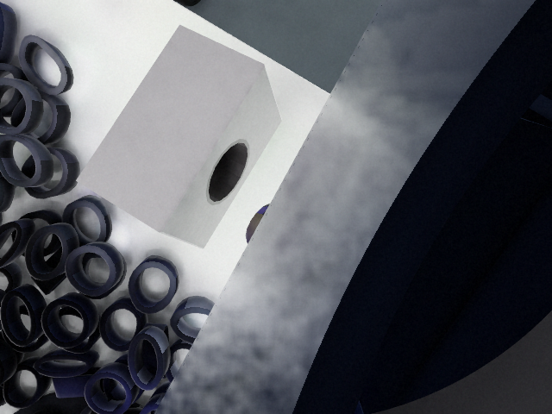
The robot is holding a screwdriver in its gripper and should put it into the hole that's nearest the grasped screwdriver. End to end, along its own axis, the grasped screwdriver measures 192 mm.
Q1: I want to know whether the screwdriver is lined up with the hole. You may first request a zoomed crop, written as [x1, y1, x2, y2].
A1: [120, 80, 310, 270]
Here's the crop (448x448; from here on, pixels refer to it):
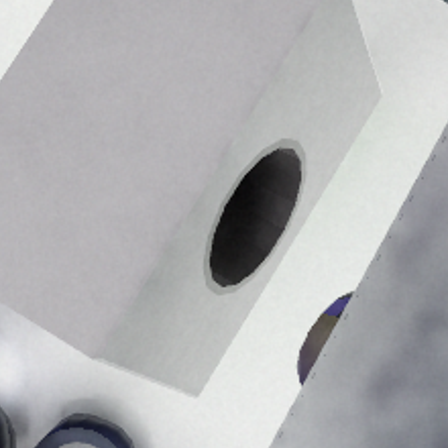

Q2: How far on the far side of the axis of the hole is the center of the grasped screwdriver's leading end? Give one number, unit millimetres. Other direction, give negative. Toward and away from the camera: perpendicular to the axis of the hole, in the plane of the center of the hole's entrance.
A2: 4

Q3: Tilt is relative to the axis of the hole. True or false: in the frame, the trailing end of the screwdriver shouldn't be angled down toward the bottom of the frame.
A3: True

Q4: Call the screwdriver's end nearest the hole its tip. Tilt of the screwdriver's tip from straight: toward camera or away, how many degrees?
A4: Away, 7°

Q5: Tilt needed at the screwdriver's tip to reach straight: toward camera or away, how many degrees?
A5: Toward, 7°
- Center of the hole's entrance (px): (257, 218)
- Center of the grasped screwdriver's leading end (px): (330, 336)
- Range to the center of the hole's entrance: 18.4 cm
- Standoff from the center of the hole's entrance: 22 mm
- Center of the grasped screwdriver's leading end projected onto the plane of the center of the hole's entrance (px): (232, 280)
